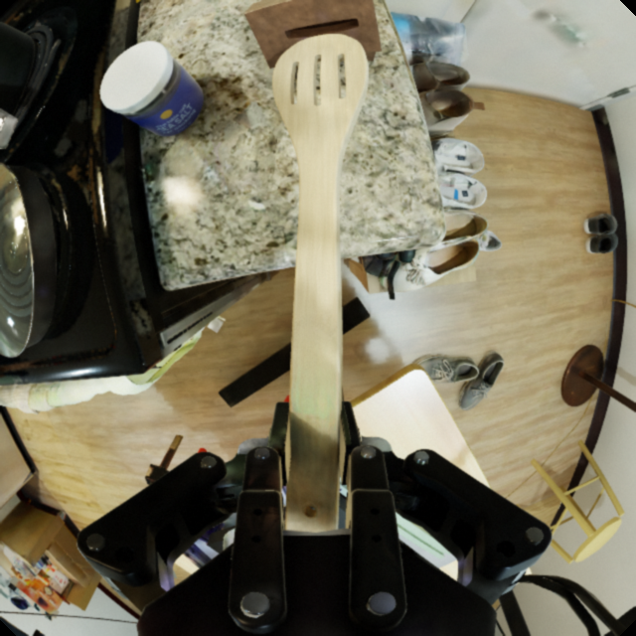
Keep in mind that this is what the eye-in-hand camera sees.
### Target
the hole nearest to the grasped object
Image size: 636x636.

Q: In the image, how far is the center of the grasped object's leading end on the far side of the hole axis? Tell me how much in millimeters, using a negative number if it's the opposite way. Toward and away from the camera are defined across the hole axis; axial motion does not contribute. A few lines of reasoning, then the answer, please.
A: Leading end at [321, 37], hole at [321, 29]
Gap along the axis ≈ 31.4 mm
Pushed straight in, it lands at [324, 24]
Its miss has a component of 5.6 px toward the camera
Scale that way ≈ 1.09 px/mm
Offset = 5.6 / 1.09 = 5.1 mm
Answer: -5.1
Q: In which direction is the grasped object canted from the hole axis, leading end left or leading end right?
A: left
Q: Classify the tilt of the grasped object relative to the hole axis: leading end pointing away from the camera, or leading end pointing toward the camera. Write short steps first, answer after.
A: If it were straight, the grasped object would be seen about 23° from end-on
It's seen about 34° from end-on
Its tail end leans 34 - 23 = 11° away from the camera, so its leading end points toward the camera
Answer: toward
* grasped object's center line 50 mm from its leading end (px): [320, 81]
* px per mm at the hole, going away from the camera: 1.1
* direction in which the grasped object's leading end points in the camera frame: [0.02, -1.00, 0.04]
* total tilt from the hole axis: 13 deg
